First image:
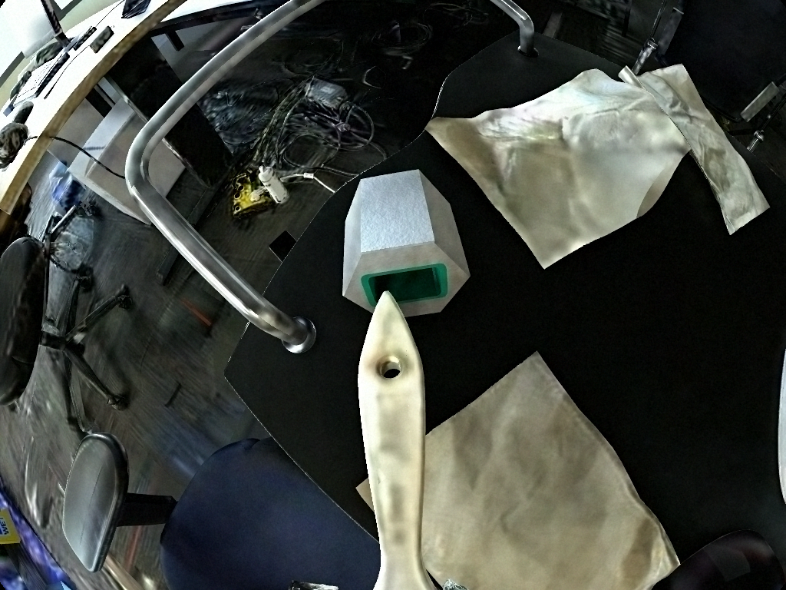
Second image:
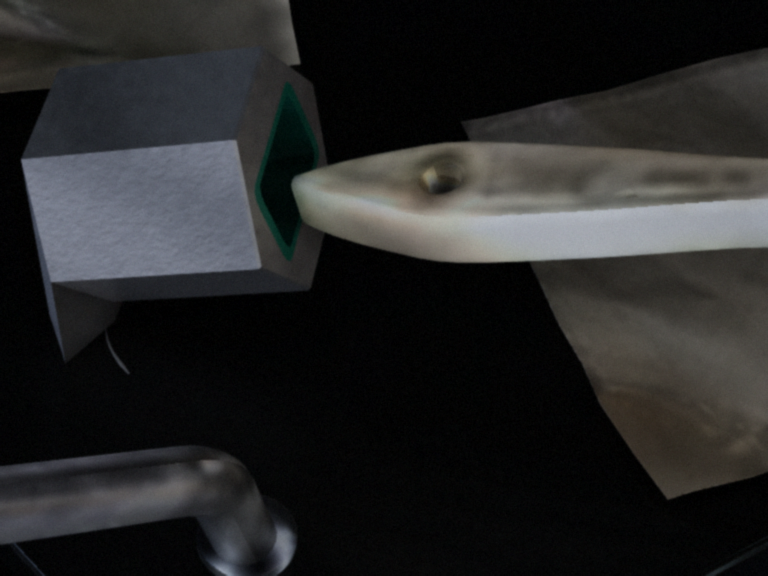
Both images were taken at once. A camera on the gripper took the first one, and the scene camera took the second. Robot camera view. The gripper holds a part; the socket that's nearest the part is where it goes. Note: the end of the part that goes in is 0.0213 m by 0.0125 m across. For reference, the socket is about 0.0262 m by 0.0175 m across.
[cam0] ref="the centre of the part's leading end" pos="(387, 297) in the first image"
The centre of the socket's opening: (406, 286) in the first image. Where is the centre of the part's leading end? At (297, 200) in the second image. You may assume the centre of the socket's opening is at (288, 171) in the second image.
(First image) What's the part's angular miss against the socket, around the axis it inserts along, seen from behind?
3 degrees clockwise

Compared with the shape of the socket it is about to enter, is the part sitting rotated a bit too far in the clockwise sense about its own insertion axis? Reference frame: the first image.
Yes

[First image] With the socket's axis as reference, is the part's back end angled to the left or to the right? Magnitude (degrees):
Left, 1°

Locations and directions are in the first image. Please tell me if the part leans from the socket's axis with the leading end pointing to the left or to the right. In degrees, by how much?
Right, 1°

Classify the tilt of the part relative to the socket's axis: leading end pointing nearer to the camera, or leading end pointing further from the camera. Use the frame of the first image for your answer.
Nearer

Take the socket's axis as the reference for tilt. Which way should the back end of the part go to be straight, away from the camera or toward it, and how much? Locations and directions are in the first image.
Toward the camera, 5 degrees.

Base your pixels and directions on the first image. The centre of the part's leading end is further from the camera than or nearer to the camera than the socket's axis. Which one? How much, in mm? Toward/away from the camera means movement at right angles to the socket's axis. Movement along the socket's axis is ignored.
Further, 1.5 mm

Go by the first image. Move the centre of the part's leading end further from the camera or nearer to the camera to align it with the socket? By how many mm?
Nearer, 1.5 mm

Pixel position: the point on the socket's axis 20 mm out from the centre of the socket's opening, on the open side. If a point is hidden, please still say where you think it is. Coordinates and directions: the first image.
(411, 333)

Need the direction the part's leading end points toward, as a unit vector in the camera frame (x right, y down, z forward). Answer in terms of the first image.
[-0.06, -0.85, 0.52]

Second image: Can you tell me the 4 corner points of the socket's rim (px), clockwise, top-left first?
(287, 90), (316, 153), (289, 252), (258, 190)

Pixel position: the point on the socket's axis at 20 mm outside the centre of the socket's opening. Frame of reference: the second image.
(386, 162)

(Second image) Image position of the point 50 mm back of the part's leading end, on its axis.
(558, 200)

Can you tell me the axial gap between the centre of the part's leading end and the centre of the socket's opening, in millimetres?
3.2 mm

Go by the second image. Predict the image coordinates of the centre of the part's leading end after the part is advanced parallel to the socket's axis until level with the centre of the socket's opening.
(282, 201)

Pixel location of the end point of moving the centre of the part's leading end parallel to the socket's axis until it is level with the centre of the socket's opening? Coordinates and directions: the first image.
(387, 290)
